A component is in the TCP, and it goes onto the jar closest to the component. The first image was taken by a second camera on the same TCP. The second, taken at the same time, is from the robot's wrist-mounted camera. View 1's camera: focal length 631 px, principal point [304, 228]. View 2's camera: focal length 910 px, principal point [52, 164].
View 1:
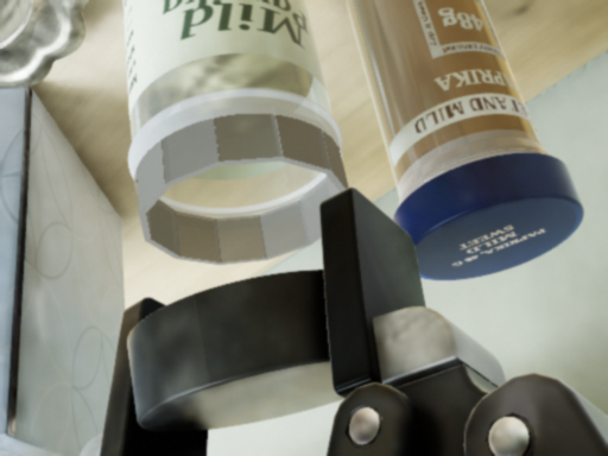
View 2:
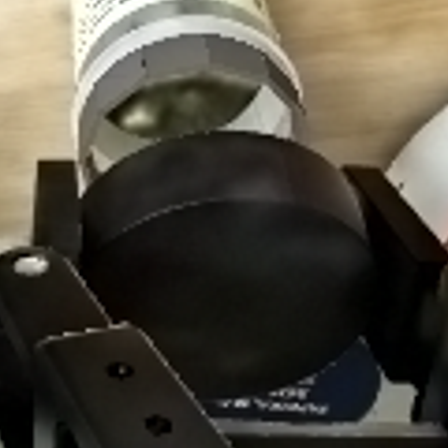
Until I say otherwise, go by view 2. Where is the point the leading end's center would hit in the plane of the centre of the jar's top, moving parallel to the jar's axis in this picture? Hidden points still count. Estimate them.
[193, 162]

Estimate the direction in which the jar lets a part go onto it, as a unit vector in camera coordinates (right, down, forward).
[0.01, -0.60, 0.80]

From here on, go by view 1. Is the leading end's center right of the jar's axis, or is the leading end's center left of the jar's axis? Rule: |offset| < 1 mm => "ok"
ok

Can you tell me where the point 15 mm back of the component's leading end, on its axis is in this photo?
[275, 396]

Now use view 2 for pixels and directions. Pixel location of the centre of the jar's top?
[195, 163]

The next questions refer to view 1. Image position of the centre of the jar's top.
[246, 218]

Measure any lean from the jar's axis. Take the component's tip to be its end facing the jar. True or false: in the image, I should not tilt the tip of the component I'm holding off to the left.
True

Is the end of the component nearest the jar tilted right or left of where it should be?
left

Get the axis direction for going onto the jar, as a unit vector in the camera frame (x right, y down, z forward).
[-0.17, -0.87, 0.46]

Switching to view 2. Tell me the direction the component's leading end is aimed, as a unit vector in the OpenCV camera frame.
[0.00, -0.66, 0.75]

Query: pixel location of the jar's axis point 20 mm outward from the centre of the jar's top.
[208, 230]

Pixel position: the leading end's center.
[209, 243]

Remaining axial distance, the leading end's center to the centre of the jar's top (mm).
23.5 mm

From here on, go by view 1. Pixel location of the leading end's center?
[260, 321]

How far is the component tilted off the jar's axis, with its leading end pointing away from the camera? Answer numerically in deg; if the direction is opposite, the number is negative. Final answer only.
-3

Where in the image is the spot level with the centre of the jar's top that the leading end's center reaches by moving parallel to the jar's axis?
[245, 218]

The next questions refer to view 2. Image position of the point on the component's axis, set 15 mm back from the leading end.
[221, 310]

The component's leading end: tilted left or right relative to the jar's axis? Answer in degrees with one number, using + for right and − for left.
1
